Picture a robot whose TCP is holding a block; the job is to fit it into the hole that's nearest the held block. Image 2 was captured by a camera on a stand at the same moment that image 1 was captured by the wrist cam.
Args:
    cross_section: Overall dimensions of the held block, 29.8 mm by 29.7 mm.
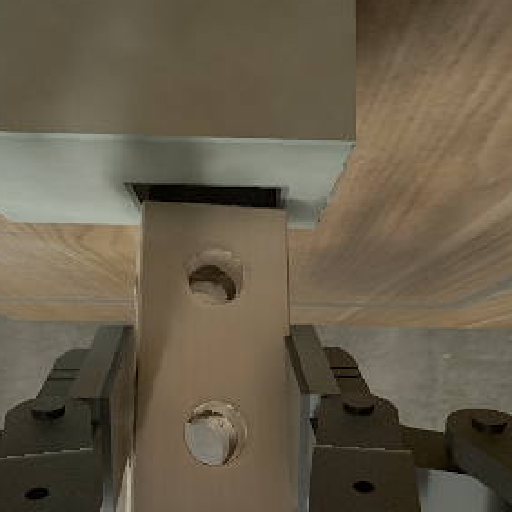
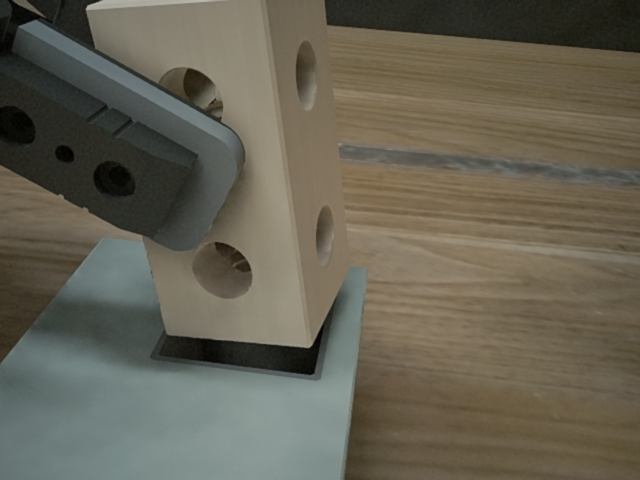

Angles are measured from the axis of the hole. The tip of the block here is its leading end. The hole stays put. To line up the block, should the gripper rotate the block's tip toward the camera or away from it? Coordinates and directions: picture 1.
Rotate the tip 10° toward the camera.

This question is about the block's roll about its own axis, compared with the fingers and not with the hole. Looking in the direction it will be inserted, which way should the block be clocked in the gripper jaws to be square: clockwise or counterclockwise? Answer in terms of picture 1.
Counterclockwise

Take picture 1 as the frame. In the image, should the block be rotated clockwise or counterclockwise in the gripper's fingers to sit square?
counterclockwise

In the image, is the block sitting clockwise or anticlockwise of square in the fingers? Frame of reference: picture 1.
clockwise

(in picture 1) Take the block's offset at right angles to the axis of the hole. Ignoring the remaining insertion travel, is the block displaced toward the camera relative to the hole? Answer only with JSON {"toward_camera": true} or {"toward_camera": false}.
{"toward_camera": false}

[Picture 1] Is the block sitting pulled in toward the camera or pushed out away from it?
Pushed out away from the camera, 2.5 mm.

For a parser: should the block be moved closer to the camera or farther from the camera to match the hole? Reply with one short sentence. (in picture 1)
It should be moved closer to the camera.

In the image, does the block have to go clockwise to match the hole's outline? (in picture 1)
No.

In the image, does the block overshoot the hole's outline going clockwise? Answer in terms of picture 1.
Yes.
